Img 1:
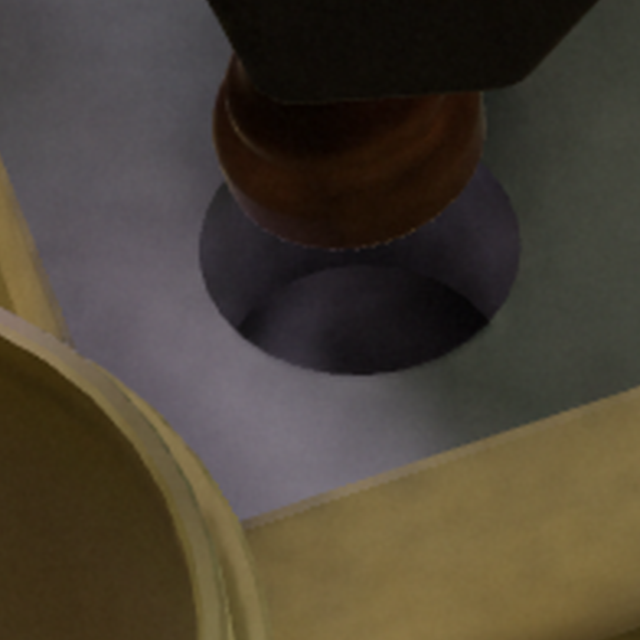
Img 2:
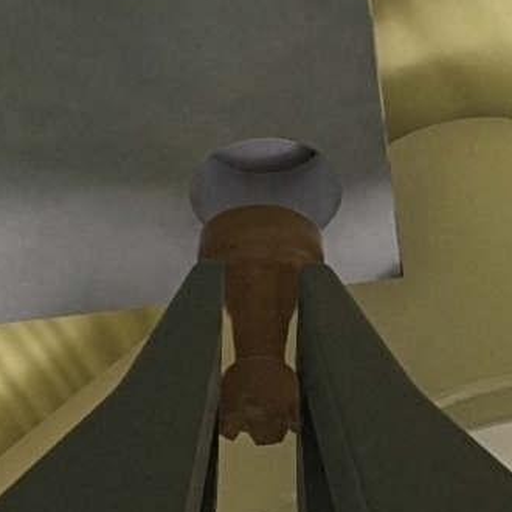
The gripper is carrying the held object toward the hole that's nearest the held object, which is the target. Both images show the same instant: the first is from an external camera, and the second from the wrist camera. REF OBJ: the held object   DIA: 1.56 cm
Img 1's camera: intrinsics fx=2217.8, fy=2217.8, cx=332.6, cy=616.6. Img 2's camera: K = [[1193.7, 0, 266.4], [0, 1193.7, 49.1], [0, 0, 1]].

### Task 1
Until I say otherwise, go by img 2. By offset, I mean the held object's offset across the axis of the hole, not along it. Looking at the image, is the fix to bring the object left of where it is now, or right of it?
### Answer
The fix is to bring it right.
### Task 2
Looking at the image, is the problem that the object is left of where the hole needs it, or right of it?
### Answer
It's left of it.
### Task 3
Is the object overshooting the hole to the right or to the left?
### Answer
left
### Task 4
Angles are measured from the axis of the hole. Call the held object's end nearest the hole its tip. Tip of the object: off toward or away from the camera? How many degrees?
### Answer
Toward, 9.2°
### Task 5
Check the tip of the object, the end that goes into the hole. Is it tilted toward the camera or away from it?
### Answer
Toward the camera
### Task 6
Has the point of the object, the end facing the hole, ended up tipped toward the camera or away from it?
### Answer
Toward the camera
